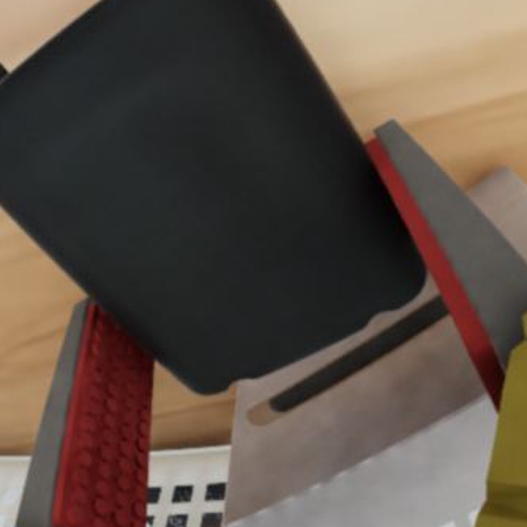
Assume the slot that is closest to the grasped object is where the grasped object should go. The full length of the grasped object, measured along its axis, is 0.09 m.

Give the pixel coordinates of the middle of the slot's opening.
[373, 349]
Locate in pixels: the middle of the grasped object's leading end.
[311, 349]
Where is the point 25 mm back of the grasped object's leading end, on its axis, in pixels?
[254, 279]
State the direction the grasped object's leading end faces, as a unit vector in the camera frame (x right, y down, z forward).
[0.54, 0.67, 0.51]
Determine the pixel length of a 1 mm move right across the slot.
4.0
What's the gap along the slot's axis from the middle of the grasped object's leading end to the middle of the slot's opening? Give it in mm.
14 mm
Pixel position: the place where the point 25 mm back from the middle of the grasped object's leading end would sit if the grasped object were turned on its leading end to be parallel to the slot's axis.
[241, 277]
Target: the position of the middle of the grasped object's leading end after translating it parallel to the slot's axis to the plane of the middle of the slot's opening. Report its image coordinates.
[346, 385]
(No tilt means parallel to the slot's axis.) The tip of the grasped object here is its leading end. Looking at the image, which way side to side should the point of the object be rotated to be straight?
Right
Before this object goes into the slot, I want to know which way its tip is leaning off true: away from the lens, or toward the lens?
Away from the lens
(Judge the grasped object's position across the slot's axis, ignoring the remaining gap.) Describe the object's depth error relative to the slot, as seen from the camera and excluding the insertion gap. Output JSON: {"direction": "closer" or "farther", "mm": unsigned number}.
{"direction": "closer", "mm": 3}
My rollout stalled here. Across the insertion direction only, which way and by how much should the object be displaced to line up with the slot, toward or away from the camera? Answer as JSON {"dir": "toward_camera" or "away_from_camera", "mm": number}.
{"dir": "away_from_camera", "mm": 3}
